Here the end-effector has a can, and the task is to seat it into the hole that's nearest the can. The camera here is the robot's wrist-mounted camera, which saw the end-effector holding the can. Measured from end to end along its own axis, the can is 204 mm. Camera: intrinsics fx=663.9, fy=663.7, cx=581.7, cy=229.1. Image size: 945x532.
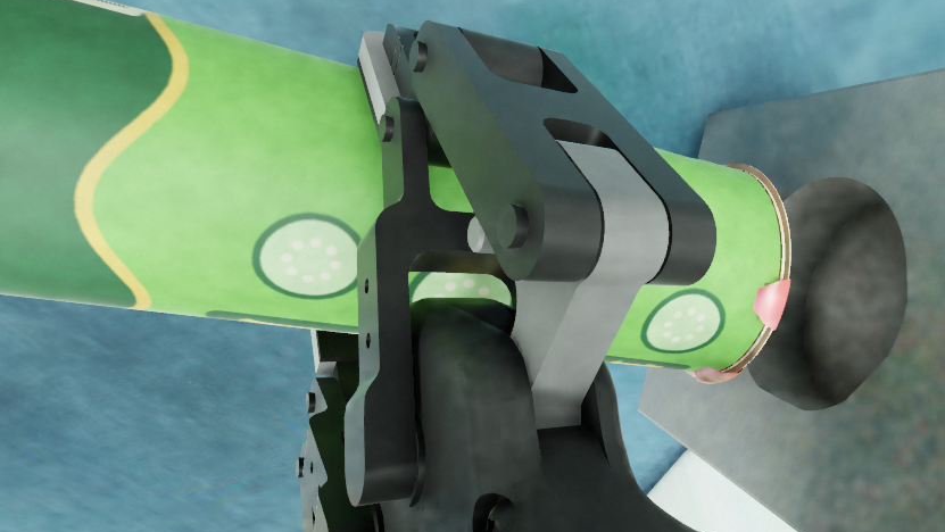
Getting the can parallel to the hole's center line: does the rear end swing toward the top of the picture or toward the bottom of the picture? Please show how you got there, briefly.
Leading end at (715, 273)
50 mm back along its center line: (571, 246)
If it were straight, that would be at (570, 237)
The difference has a component of 8.0 px toward the bottom of the picture
At about 3.48 px/mm, that's 8.0 / 3.48 = 2.3 mm
Its rear end leans asin(2.3 / 50) = 3° that way, so its leading end points toward the top of the picture
Final answer: Up
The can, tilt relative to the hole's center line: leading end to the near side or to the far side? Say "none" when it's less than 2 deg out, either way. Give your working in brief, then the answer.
If it were straight, the can would be seen about 58° from end-on
It's seen about 54° from end-on
Its rear end leans 58 - 54 = 4° to the near side, so its leading end points to the far side
Final answer: Far side
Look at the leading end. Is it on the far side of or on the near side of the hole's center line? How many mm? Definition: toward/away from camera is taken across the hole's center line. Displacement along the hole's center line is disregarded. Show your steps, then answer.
Leading end at (715, 273), hole at (809, 292)
Gap along the axis ≈ 21.9 mm
Pushed straight in, it lands at (771, 287)
Its miss has a component of 38.7 px to the far side
Scale that way ≈ 2.07 px/mm
Offset = 38.7 / 2.07 = 18.7 mm
Final answer: Far side, 18.7 mm
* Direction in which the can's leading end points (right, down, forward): [0.90, 0.18, 0.40]
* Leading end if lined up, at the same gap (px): (750, 277)
